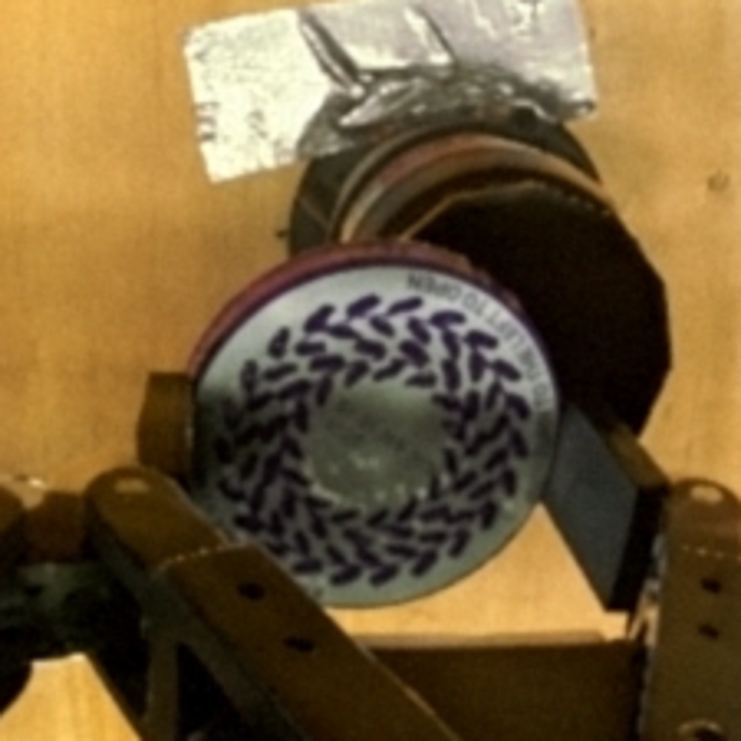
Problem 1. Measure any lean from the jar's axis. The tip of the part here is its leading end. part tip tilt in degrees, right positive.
-7.6

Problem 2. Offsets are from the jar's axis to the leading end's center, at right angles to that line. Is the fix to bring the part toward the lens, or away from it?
Toward the lens, 2.3 mm.

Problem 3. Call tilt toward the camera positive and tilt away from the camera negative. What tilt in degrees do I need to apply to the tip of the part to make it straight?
-8.9°

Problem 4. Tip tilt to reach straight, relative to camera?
8.9° away from the camera.

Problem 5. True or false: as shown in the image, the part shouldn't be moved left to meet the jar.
True
